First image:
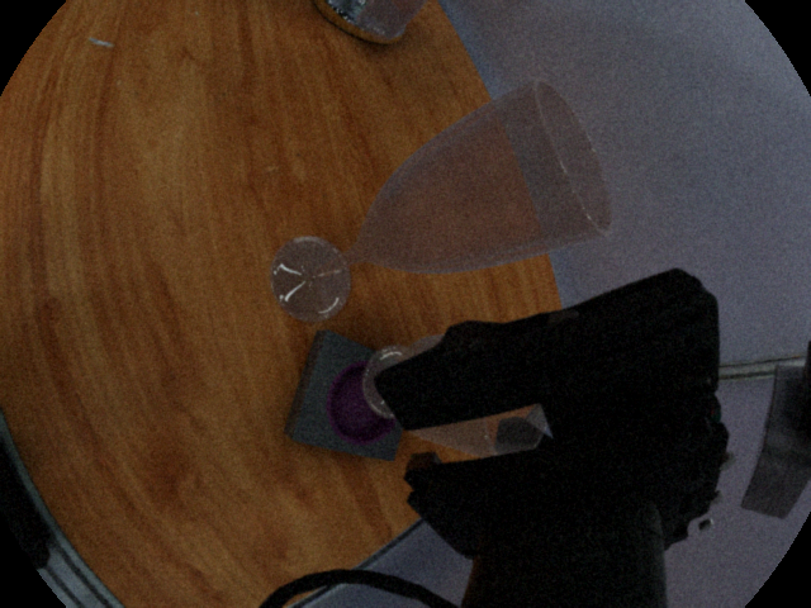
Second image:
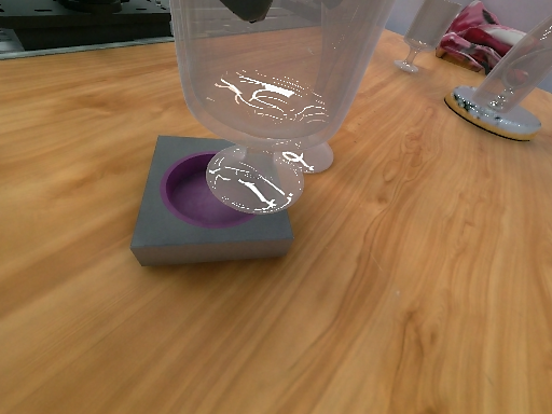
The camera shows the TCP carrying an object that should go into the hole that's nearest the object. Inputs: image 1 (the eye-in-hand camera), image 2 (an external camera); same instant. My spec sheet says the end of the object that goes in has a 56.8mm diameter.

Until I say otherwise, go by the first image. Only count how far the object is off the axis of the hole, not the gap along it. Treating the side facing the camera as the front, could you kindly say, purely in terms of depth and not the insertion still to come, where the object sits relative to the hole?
Behind it

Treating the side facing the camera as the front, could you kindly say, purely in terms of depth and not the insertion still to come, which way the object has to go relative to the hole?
Toward the front

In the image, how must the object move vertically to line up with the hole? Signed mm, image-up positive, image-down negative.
-21 mm

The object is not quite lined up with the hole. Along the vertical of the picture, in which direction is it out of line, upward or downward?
Upward

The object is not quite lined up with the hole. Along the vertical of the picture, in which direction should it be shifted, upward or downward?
Downward
